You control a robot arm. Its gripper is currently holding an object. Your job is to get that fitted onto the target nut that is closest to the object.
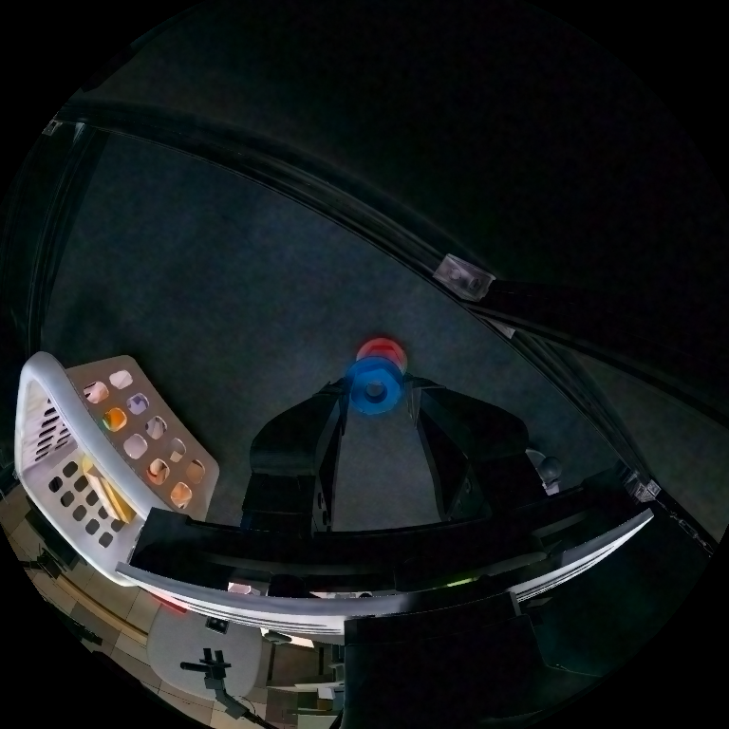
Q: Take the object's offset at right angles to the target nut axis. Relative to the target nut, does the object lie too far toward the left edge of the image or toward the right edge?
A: It lies too far toward the left edge.

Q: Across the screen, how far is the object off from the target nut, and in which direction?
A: 8 mm to the left
